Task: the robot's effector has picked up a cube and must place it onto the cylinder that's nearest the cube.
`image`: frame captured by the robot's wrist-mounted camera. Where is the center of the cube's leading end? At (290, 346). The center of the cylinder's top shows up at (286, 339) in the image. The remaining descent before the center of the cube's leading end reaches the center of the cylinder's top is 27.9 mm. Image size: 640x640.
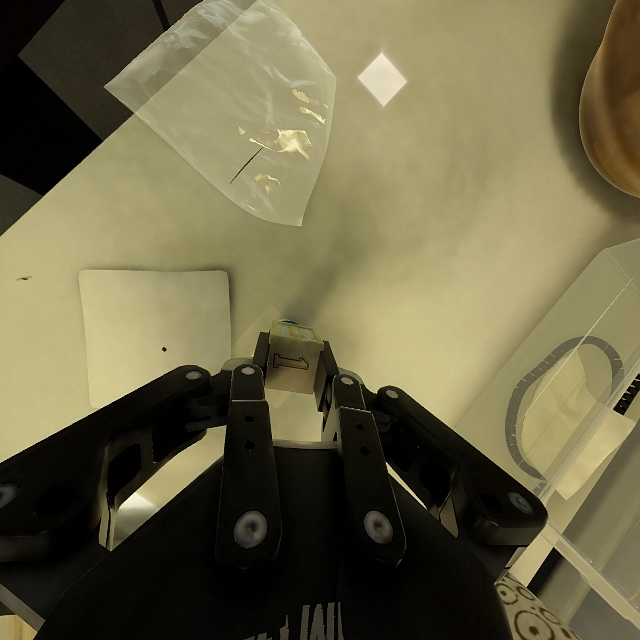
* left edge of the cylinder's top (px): (266, 339)
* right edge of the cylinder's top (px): (305, 339)
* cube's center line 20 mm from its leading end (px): (292, 358)
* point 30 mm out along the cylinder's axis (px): (288, 343)
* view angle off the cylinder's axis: 6 degrees
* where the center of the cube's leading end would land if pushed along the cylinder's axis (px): (288, 341)
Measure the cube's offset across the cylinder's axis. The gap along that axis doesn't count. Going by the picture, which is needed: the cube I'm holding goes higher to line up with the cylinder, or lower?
higher
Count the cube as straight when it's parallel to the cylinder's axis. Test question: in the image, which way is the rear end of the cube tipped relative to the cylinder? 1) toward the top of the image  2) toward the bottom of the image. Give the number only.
2
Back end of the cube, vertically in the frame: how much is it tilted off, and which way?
13°, down
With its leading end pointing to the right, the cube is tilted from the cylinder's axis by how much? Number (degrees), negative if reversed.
1
